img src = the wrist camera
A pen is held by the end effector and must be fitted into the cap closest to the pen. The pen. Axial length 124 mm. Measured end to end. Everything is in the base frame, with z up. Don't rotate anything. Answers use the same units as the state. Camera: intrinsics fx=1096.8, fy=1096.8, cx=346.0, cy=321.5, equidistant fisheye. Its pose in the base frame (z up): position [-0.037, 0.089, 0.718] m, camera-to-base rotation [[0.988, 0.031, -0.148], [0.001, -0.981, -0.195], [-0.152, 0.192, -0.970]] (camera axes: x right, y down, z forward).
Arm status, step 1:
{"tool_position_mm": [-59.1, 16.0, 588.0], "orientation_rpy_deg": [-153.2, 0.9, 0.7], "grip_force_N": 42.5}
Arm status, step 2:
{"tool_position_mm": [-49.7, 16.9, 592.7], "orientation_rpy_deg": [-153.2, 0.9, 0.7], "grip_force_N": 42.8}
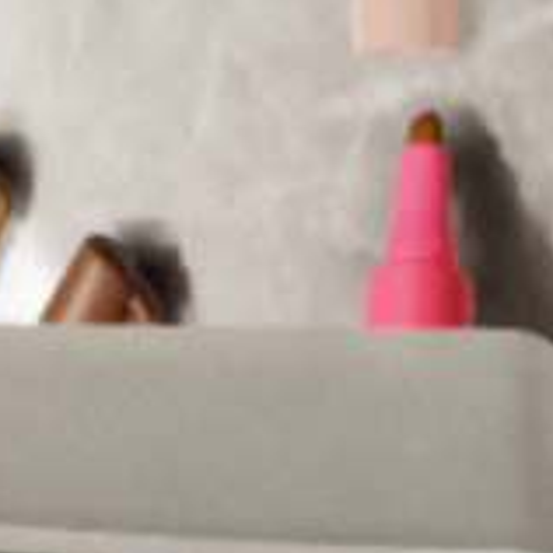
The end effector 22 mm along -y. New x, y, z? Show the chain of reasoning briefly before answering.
Now at [-49.7, 16.9, 592.7]
Move by [0.0, -22.0, 0.0]
x: -49.7 + 0.0 = -49.7
y: 16.9 - 22.0 = -5.1
z: 592.7 + 0.0 = 592.7
Answer: [-49.7, -5.1, 592.7]

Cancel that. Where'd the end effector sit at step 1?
[-59.1, 16.0, 588.0]
